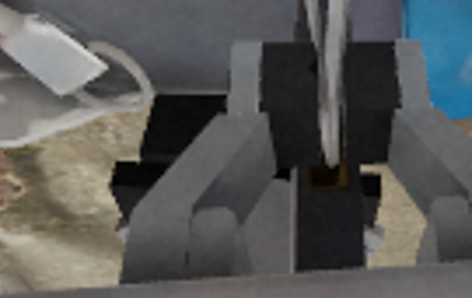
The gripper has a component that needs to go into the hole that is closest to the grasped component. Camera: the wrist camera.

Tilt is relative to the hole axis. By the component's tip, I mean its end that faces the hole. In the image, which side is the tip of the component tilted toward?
Right
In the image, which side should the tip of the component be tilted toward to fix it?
Left
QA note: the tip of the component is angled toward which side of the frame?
Right
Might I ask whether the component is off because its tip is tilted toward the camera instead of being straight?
No
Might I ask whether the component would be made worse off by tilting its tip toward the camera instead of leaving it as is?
No
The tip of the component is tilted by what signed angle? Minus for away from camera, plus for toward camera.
-5°
